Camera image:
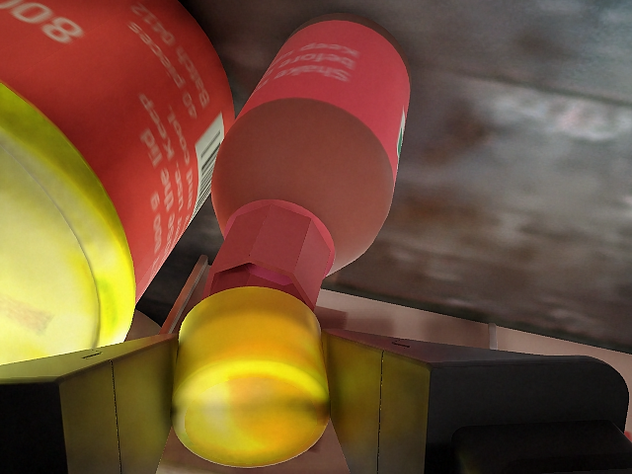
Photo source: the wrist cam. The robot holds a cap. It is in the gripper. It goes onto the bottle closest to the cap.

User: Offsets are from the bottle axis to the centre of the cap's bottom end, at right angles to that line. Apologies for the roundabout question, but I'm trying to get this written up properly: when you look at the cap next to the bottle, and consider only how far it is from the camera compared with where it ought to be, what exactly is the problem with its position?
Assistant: It's too far from the camera
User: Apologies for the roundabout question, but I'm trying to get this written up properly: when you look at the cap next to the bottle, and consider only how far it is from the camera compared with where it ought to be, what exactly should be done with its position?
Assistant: Move it closer to the camera
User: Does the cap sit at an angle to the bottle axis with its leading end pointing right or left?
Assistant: left
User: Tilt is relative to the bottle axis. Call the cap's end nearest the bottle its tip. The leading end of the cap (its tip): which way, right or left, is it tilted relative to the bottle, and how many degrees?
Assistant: Left, 14.4°
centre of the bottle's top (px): (256, 304)
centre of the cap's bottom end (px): (250, 335)
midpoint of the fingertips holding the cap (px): (257, 346)
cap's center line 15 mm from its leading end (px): (251, 381)
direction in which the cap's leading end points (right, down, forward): [-0.08, -0.58, 0.81]
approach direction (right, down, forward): [0.18, -0.57, 0.80]
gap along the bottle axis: 5.2 mm
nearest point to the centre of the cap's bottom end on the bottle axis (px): (251, 318)
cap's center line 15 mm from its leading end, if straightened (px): (233, 381)
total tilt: 15.2°
